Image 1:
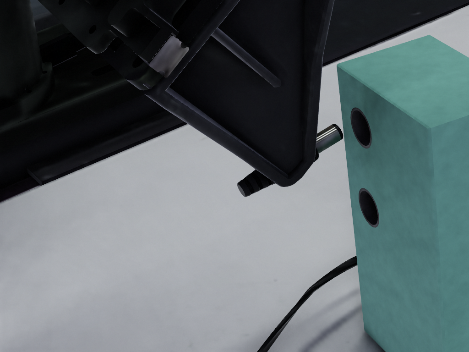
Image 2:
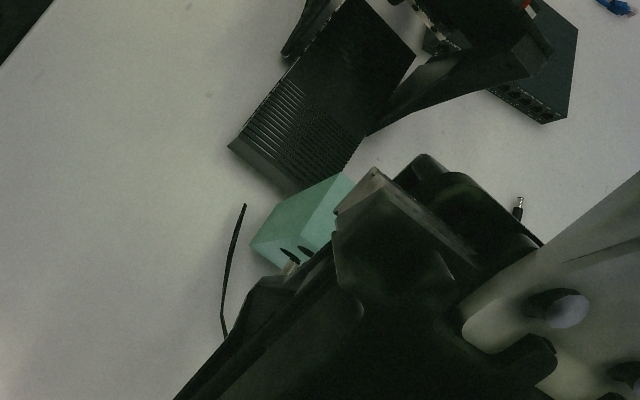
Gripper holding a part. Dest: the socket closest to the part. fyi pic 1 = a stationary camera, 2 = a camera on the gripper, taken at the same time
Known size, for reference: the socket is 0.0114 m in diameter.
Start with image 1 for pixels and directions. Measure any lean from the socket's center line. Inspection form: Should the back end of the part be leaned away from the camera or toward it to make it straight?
The back end should be leaned 4° toward the camera.
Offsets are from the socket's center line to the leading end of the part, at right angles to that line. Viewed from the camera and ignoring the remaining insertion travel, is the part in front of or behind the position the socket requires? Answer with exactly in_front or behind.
behind
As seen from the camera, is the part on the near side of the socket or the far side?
far
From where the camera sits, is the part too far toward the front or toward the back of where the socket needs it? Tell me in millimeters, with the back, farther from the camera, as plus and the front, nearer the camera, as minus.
+4 mm
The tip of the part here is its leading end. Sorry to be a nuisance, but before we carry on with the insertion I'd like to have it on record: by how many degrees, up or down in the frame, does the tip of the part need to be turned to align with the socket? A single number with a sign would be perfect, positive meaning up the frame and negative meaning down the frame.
-12°
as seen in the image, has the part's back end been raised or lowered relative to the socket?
it's been lowered.
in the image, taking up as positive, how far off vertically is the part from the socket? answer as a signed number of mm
+1 mm
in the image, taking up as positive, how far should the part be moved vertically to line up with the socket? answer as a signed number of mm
-1 mm
